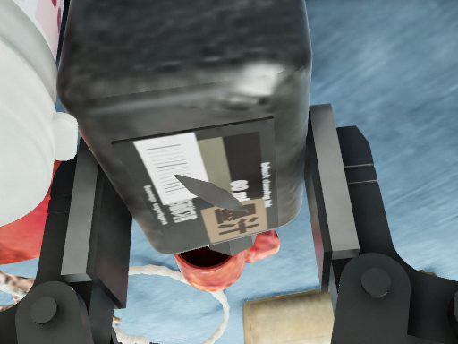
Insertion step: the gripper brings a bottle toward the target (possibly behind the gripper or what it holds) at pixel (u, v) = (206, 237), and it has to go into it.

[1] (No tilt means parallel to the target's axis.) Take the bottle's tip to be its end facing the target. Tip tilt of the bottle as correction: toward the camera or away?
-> As correction, the tip should be tilted 3° toward the camera.
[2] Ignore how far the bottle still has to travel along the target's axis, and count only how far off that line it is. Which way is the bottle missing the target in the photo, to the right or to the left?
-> It's missing it to the right.
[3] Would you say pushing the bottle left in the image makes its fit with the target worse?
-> No
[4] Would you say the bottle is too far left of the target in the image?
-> No
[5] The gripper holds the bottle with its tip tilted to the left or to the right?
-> The tip is tilted to the right.
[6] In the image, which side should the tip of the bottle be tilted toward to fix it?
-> Left
